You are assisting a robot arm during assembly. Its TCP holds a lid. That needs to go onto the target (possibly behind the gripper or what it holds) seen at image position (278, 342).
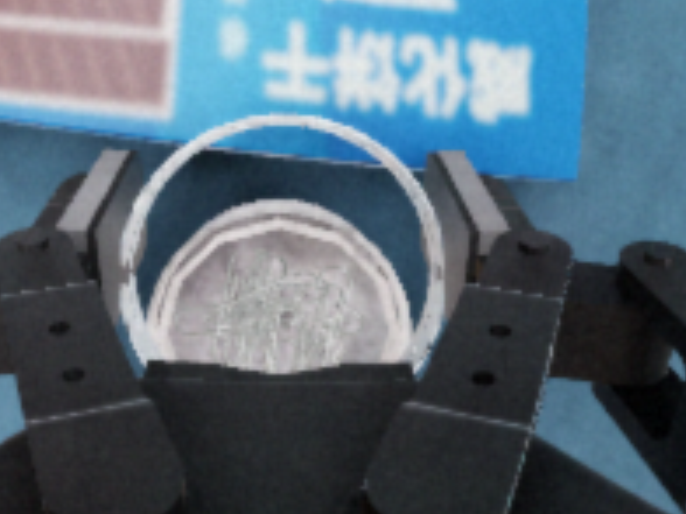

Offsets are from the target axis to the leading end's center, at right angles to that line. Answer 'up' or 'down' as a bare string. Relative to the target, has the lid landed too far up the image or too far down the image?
up
